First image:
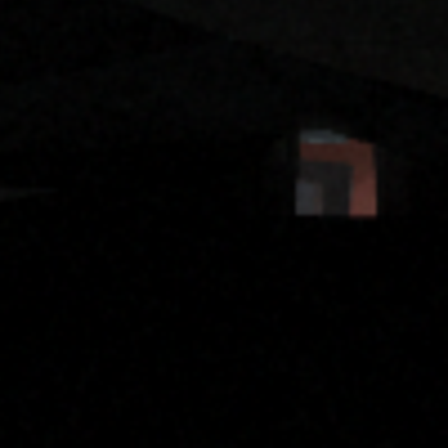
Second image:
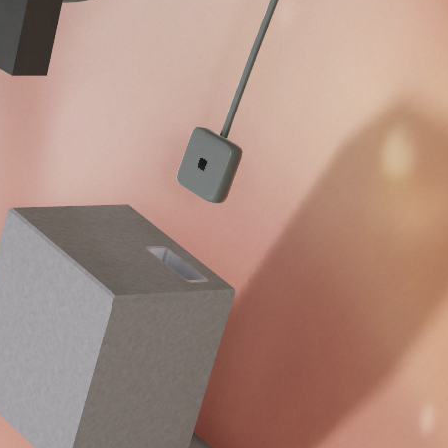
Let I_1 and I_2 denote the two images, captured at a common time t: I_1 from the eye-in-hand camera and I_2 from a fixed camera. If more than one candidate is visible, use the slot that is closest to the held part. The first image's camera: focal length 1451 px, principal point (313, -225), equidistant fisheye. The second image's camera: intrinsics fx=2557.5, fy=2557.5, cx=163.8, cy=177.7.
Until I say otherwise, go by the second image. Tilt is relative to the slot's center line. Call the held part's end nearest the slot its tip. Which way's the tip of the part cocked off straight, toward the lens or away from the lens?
Toward
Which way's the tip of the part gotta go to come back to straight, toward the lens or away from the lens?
Away
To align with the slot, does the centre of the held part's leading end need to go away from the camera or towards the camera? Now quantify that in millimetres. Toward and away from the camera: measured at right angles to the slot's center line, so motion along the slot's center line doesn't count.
4.1 mm away
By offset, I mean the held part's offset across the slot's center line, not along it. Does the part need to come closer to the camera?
No.
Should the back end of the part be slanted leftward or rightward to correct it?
It should be slanted leftward.
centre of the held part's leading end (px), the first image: (300, 134)
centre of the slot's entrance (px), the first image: (261, 194)
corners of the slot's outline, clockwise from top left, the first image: (210, 172), (317, 184), (314, 216), (205, 204)
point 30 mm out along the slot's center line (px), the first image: (282, 19)
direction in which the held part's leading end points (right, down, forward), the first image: [-0.06, 0.86, 0.50]
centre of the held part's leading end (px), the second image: (198, 194)
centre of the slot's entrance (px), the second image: (176, 263)
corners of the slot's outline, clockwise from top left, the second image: (147, 248), (167, 247), (206, 279), (186, 280)
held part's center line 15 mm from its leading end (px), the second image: (228, 115)
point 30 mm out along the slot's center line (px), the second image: (221, 109)
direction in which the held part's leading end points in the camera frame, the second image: [-0.34, 0.91, 0.23]
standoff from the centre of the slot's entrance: 15.2 mm
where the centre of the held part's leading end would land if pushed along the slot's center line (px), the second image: (175, 272)
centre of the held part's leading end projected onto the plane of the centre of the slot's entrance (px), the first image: (288, 216)
